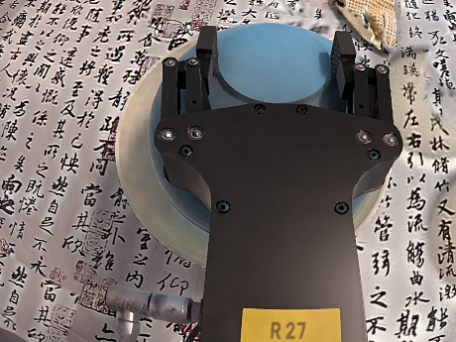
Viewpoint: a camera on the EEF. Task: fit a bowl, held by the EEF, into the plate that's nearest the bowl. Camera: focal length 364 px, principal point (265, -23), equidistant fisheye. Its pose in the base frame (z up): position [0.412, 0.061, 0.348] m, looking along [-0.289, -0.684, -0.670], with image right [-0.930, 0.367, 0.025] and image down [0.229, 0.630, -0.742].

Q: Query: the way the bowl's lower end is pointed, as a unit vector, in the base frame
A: [0.09, 0.16, -0.98]
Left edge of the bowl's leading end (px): (153, 129)

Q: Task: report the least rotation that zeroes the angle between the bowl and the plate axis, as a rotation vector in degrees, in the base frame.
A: [-9, 5, 0]
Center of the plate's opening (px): (253, 133)
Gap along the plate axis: 17.1 mm
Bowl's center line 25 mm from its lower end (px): (268, 116)
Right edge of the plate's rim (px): (387, 132)
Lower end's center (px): (266, 138)

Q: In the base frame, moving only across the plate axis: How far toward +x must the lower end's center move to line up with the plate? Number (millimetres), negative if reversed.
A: 4.5
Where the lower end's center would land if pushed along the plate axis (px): (266, 147)

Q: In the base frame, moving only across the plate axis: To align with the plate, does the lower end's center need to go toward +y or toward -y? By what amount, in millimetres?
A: 12.9 mm -y
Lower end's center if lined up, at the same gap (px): (253, 124)

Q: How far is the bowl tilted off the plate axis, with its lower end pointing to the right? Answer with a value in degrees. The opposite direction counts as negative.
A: -1

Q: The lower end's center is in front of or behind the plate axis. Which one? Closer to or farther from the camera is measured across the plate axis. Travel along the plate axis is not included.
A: In front

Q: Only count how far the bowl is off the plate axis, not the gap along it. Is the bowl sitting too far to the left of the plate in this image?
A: No

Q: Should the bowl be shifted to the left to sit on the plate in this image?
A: Yes
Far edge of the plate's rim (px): (257, 29)
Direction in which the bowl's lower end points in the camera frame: [-0.05, 0.85, 0.52]

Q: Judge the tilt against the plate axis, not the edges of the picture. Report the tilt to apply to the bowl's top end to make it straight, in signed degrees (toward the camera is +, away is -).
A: +11°
